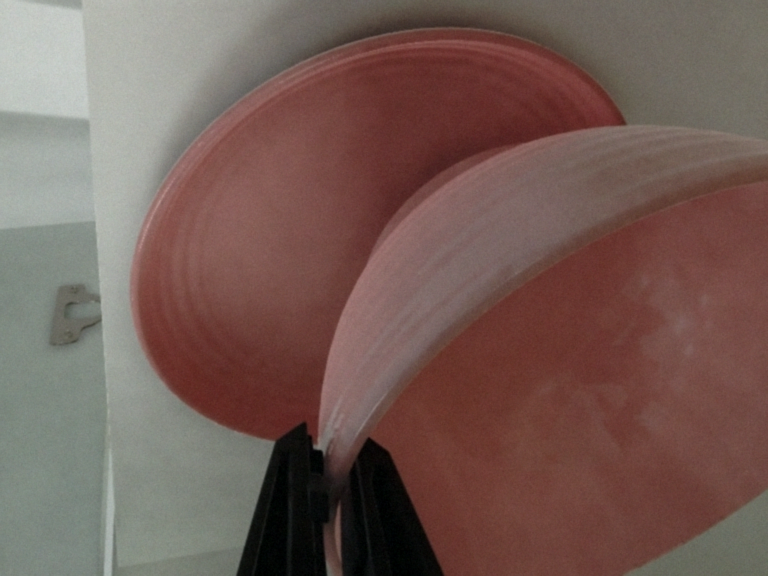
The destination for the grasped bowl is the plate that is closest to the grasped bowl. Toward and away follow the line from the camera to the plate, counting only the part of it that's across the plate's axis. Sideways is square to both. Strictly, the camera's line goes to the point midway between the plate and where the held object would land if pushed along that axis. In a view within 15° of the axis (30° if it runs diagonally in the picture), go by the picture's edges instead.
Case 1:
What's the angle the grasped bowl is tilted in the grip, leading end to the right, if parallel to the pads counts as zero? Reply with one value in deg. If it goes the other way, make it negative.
-10

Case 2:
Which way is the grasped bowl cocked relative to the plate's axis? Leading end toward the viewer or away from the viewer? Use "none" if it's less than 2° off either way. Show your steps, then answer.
If it were straight, the grasped bowl would be seen about 50° from end-on
It's seen about 46° from end-on
Its rear end leans 50 - 46 = 4° toward the viewer, so its leading end points away from the viewer
Answer: Away

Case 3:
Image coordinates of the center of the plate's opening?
(407, 294)

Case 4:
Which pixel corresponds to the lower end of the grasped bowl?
(494, 272)

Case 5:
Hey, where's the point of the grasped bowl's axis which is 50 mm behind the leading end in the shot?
(576, 381)

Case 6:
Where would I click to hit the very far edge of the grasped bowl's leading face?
(531, 349)

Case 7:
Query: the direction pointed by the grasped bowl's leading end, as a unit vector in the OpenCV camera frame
[-0.29, -0.60, 0.75]

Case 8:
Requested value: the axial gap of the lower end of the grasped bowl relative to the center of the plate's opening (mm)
6.8 mm

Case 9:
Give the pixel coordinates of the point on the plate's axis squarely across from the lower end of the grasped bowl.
(414, 308)

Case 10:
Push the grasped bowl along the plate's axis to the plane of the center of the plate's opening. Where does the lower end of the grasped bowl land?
(486, 260)
